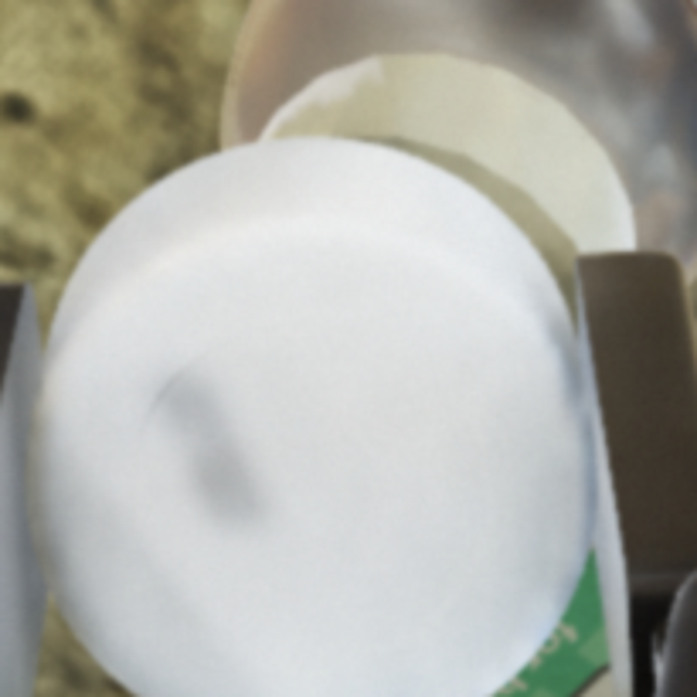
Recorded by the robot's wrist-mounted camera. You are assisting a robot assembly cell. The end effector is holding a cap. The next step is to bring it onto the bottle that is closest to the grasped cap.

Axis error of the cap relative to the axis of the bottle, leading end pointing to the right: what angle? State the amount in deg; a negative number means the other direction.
-9
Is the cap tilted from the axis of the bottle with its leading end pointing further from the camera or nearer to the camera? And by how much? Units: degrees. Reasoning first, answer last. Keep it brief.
Leading end at (312, 397)
10 mm back along its center line: (310, 446)
If it were straight, that would be at (276, 470)
The difference has a component of 31.9 px nearer to the camera
At about 11.16 px/mm, that's 31.9 / 11.16 = 2.9 mm
Its back end leans asin(2.9 / 10) = 17° that way, so its leading end points further from the camera
Answer: Further, 17°
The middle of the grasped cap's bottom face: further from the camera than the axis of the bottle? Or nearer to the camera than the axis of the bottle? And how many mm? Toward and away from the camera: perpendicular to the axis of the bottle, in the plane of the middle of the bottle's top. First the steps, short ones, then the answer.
Leading end at (312, 397), bottle at (393, 331)
Gap along the axis ≈ 13.7 mm
Pushed straight on, it lands at (355, 307)
Its miss has a component of 5.0 px nearer to the camera
Scale that way ≈ 10.28 px/mm
Offset = 5.0 / 10.28 = 0.5 mm
Answer: Nearer, 0.5 mm
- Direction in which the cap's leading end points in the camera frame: [0.04, -0.20, 0.98]
